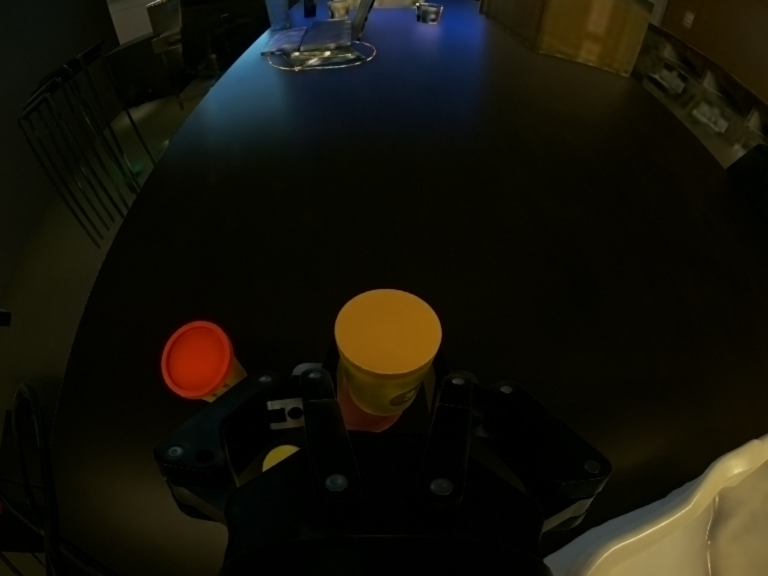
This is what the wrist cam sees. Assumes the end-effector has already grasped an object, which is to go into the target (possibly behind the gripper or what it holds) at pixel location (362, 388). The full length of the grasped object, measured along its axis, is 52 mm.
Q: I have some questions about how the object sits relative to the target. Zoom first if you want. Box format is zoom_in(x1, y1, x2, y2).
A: zoom_in(280, 260, 470, 450)
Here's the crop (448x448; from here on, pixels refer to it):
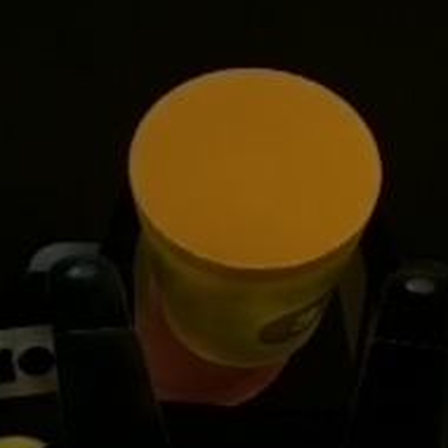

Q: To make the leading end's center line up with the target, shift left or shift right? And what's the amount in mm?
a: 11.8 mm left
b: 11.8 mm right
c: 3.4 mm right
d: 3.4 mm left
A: a

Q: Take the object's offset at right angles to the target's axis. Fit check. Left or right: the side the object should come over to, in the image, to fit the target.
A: Left

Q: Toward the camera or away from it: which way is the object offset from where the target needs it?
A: Toward

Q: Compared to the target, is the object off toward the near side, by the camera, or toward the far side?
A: Toward the near side, 2.8 mm.

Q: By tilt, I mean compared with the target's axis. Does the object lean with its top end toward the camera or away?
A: away

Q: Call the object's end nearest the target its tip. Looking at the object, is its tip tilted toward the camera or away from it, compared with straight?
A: toward

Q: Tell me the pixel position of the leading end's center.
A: [242, 294]

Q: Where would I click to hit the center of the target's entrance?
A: [194, 302]

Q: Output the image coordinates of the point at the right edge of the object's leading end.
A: [322, 290]

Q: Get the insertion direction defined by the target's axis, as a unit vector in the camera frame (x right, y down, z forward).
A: [-0.01, 0.54, 0.84]

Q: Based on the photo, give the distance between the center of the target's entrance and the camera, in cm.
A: 20.1 cm

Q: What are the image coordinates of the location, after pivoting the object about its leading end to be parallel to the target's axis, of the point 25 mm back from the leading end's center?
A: [243, 261]

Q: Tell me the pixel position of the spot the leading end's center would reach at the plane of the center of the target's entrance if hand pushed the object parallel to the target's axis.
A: [242, 309]

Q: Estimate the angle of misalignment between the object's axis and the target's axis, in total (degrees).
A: 12

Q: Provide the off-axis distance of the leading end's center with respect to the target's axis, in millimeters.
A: 12.1
